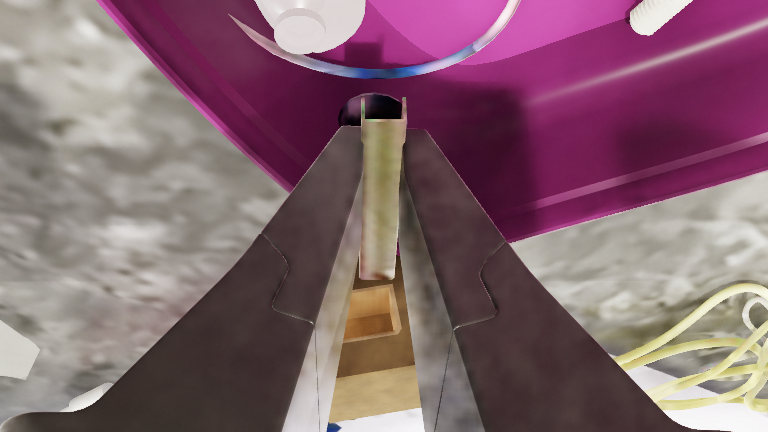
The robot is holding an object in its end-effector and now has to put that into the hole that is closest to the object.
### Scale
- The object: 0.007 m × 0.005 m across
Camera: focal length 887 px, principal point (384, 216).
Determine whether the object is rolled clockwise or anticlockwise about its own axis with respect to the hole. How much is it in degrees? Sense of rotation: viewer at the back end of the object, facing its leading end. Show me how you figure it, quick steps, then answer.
Across its leading end, its midline runs from (359, 268) to (394, 268)
Matched to the hole, that would run from (359, 271) to (393, 266)
So it's rolled about 9° clockwise
So: clockwise, 9 degrees
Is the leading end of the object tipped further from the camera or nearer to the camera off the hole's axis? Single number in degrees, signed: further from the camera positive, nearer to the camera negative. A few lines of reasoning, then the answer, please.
Leading end at (376, 268)
30 mm back along its center line: (380, 180)
If it were straight, that would be at (371, 174)
The difference has a component of 5.7 px nearer to the camera
At about 4.51 px/mm, that's 5.7 / 4.51 = 1.3 mm
Its back end leans asin(1.3 / 30) = 2° that way, so its leading end points further from the camera
So: 2
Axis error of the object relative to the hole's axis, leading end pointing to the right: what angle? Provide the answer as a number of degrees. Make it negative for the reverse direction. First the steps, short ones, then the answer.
Leading end at (376, 268)
30 mm back along its center line: (380, 180)
If it were straight, that would be at (371, 174)
The difference has a component of 8.6 px to the right
At about 5.79 px/mm, that's 8.6 / 5.79 = 1.5 mm
Its back end leans asin(1.5 / 30) = 3° that way, so its leading end points to the left
So: -3
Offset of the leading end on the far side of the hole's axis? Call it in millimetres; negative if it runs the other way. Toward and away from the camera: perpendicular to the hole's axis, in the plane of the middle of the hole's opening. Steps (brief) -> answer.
Leading end at (376, 268), hole at (363, 313)
Gap along the axis ≈ 7.6 mm
Pushed straight in, it lands at (377, 288)
Its miss has a component of 23.9 px further from the camera
Scale that way ≈ 4.2 px/mm
Offset = 23.9 / 4.2 = 5.7 mm
So: 5.7
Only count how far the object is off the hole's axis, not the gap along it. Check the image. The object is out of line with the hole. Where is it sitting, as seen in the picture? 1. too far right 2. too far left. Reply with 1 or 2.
1
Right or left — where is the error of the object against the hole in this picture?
Right
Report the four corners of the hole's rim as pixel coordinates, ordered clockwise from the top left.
(329, 296), (389, 287), (398, 330), (336, 340)
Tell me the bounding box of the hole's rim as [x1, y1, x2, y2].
[329, 287, 398, 340]
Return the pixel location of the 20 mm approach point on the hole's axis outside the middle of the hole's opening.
(359, 259)
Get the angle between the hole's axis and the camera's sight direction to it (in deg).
30 degrees
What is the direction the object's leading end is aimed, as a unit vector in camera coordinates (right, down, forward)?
[-0.03, 0.56, 0.83]
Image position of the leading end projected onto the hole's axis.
(361, 294)
